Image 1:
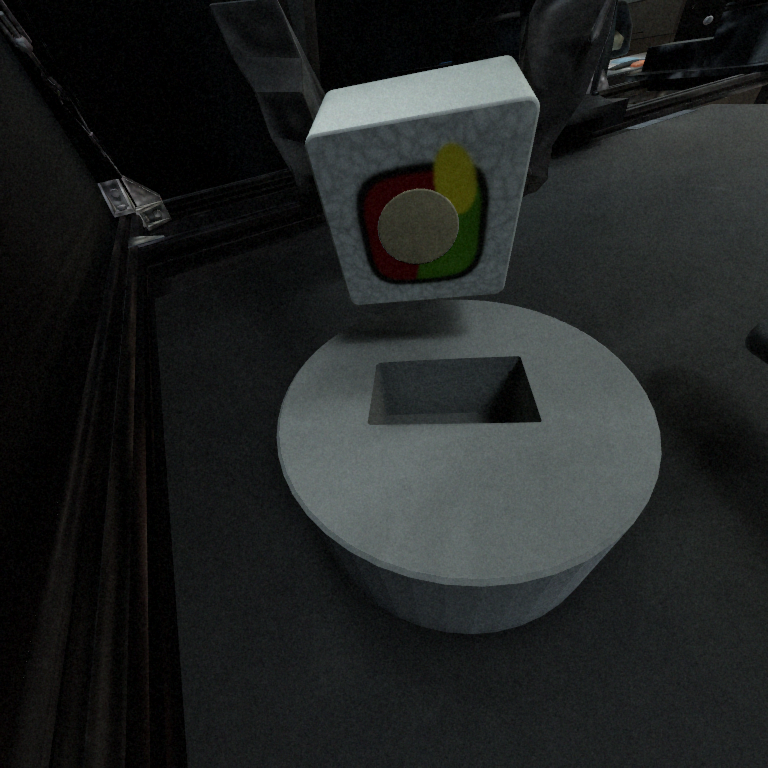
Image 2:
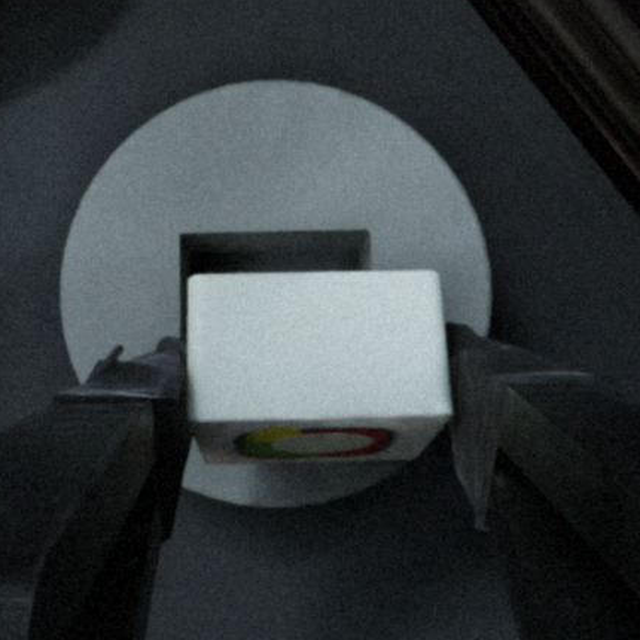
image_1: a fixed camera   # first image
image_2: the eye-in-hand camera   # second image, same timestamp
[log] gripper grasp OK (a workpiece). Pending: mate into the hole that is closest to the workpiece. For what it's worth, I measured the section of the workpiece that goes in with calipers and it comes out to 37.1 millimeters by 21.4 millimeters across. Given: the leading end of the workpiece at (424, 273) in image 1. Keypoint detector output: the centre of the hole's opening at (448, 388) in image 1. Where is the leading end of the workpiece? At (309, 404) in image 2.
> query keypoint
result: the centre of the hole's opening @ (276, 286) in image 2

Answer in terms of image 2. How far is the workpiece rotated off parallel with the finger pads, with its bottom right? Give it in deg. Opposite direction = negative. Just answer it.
0
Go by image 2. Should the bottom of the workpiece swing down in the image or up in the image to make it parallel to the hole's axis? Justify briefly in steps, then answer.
Bottom at (309, 404)
30 mm back along its center line: (318, 356)
If it were straight, that would be at (318, 400)
The difference has a component of 43.6 px up in the image
At about 6.87 px/mm, that's 43.6 / 6.87 = 6.3 mm
Its top leans asin(6.3 / 30) = 12° that way, so its bottom points down in the image
Answer: Up
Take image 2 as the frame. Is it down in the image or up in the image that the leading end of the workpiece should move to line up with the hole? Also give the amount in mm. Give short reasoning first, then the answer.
Bottom at (309, 404), hole at (276, 286)
Gap along the axis ≈ 18.9 mm
Pushed straight in, it lands at (304, 406)
Its miss has a component of 119.3 px down in the image
Scale that way ≈ 5.05 px/mm
Offset = 119.3 / 5.05 = 23.6 mm
Answer: 23.6 mm up
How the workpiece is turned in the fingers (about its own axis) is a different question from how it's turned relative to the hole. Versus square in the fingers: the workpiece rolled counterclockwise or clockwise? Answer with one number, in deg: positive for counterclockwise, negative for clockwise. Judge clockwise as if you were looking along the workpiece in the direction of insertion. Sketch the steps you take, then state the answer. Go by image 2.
Across its bottom, its midline runs from (205, 406) to (412, 401)
Square in the fingers, that would run from (205, 405) to (412, 403)
So it's rolled about 1° counterclockwise
Answer: 1
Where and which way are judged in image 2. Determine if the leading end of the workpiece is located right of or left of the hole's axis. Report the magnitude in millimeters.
5.6 mm right
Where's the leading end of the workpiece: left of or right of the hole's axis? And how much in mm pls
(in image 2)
5.6 mm right
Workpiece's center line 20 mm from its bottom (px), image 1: (419, 195)
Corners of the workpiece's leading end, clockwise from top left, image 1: (359, 256), (491, 242), (502, 294), (352, 306)
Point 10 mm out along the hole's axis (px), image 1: (448, 356)
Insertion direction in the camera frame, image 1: [0.13, 0.72, 0.68]
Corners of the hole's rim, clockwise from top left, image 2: (179, 233), (369, 229), (374, 341), (180, 345)
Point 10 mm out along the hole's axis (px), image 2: (276, 279)
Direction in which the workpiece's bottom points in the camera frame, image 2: [-0.01, 0.34, 0.94]
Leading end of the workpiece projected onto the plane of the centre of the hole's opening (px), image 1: (427, 333)
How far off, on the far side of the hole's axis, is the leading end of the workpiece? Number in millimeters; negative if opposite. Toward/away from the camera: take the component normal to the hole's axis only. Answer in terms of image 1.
23.7
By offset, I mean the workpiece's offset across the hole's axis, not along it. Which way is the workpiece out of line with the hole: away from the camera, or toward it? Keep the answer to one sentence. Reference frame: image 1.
It is out of line away from the camera.
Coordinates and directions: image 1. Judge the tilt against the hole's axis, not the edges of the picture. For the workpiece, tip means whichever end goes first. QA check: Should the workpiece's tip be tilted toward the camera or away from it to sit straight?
The tip should be tilted 12° toward the camera.
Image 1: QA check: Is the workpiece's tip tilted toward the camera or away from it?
The tip is tilted 12° away from the camera.
